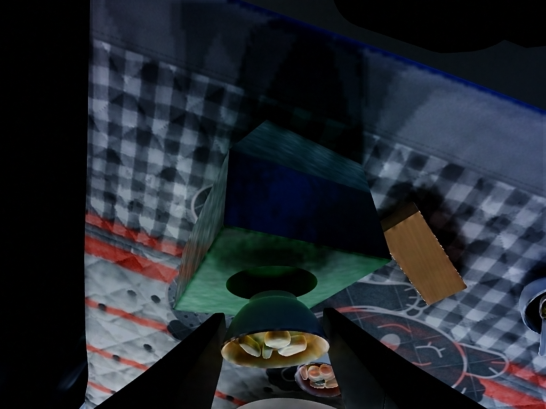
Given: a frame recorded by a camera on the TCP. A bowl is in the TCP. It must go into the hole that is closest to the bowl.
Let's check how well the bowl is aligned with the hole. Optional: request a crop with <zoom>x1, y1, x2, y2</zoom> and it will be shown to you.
<zoom>190, 240, 350, 400</zoom>
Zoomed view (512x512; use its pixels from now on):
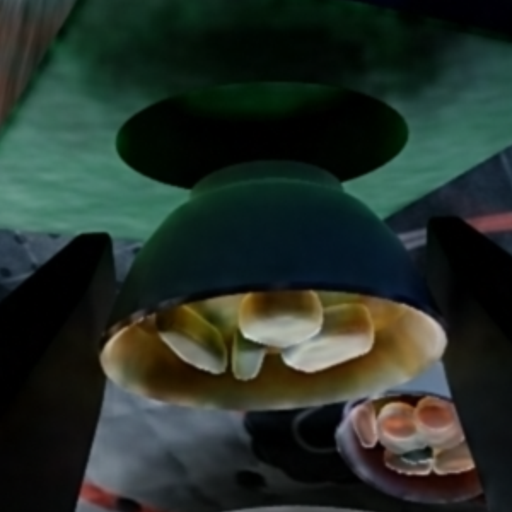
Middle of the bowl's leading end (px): (266, 198)
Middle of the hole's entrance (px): (262, 145)
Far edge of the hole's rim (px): (264, 194)
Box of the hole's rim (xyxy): [115, 81, 408, 194]
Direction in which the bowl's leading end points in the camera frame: [-0.05, -0.71, 0.70]
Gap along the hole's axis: 0.73 cm
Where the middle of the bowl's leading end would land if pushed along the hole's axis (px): (264, 146)
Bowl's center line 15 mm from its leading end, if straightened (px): (270, 317)
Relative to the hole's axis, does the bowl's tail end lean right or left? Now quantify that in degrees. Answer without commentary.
1° right
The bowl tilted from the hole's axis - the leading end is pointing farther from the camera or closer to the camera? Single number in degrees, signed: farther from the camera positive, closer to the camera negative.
+8
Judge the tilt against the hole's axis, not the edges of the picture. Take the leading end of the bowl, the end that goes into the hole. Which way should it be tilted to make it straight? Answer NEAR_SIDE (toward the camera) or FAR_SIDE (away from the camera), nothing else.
NEAR_SIDE
